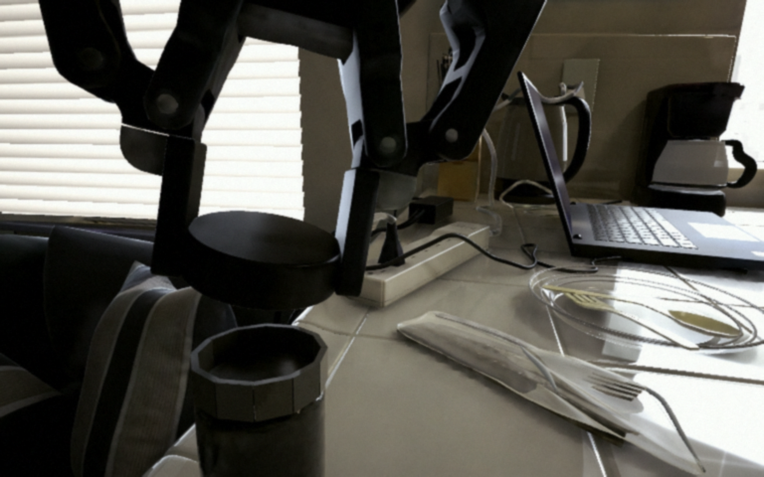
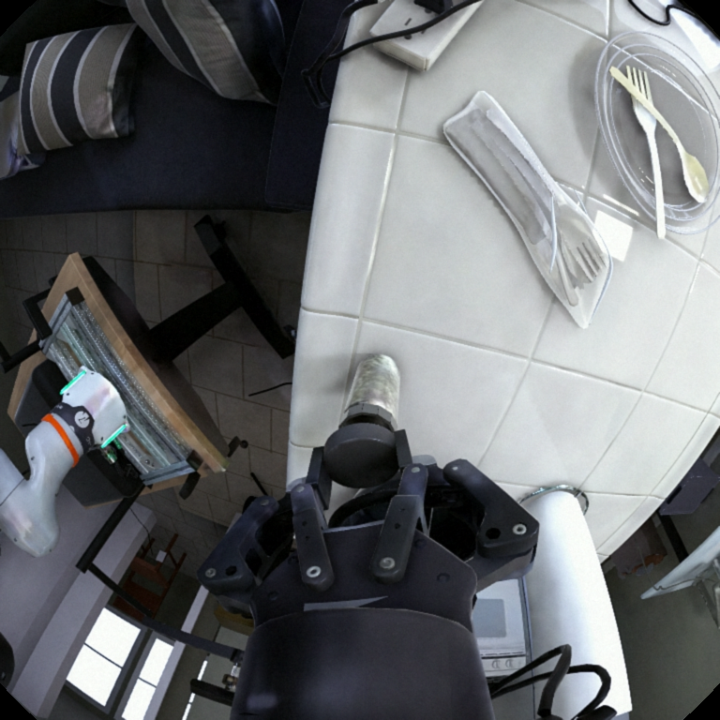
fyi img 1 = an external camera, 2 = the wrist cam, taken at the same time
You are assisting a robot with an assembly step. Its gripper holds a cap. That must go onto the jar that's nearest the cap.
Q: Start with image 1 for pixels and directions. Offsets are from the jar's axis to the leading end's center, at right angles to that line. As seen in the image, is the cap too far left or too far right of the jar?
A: Too far right
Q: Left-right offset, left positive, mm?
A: -1.2 mm
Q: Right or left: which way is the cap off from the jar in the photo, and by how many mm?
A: Right, 1.2 mm
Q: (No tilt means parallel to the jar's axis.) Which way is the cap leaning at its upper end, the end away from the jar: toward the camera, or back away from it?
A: Toward the camera
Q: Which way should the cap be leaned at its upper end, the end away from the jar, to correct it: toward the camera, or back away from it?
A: Back away from it
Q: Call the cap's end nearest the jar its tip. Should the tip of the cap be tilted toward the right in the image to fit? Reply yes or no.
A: yes
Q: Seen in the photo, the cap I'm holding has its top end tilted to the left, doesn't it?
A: No
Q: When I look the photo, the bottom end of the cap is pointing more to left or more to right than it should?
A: left
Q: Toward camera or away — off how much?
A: 6.7 mm away from the camera.
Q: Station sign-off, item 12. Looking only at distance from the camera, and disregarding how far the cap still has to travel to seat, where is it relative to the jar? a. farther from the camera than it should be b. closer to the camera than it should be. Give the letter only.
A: a
